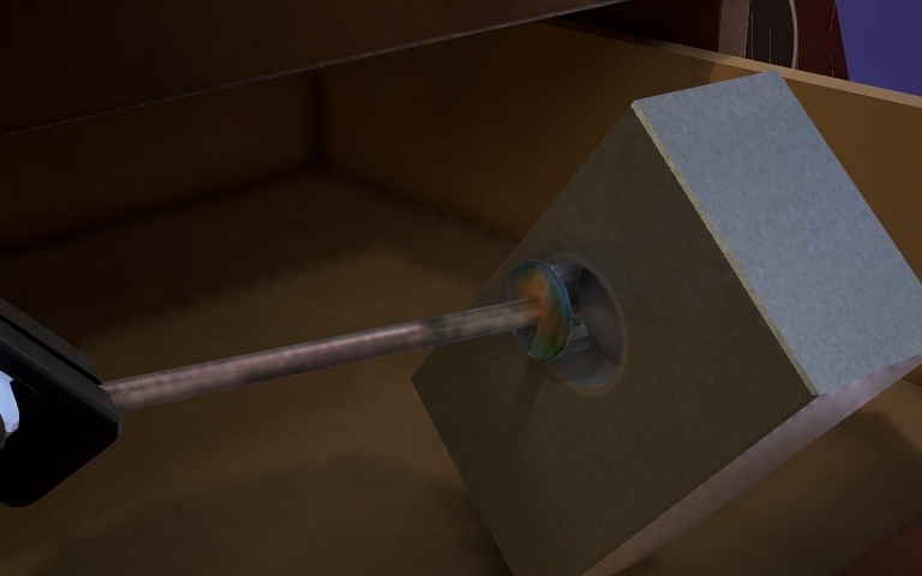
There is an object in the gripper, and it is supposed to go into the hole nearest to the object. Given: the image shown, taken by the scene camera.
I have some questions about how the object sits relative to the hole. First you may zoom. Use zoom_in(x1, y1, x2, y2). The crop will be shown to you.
zoom_in(200, 46, 730, 576)
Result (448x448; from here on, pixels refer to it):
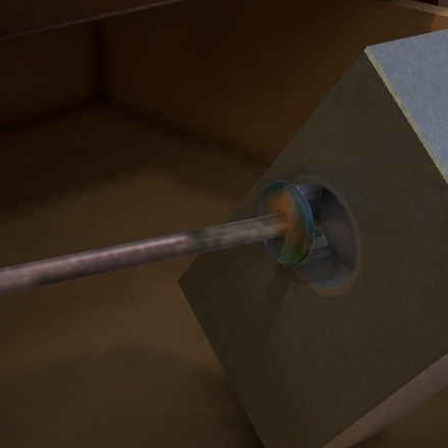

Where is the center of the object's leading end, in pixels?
(289, 222)

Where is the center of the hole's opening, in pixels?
(318, 235)

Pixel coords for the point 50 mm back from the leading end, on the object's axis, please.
(85, 264)

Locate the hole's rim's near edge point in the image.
(352, 225)

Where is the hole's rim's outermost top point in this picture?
(300, 182)

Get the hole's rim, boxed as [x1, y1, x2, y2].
[282, 182, 356, 289]

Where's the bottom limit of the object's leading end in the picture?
(299, 264)

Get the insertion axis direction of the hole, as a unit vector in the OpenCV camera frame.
[0.80, -0.23, 0.56]

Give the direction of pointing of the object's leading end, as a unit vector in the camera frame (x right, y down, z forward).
[0.84, -0.16, 0.53]

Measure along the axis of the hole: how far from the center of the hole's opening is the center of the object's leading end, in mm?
3 mm

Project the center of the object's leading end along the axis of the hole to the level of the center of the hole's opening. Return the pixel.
(301, 219)

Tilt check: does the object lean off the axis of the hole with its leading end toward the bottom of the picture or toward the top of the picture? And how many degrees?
down, 4.9°

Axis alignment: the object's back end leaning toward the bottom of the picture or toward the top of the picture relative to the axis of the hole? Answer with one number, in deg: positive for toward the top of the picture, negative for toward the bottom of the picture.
4.9

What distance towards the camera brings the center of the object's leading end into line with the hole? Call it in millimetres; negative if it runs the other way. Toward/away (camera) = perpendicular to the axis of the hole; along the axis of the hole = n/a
4

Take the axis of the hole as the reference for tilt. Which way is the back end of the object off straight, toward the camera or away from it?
Away from the camera, by 1.8°.
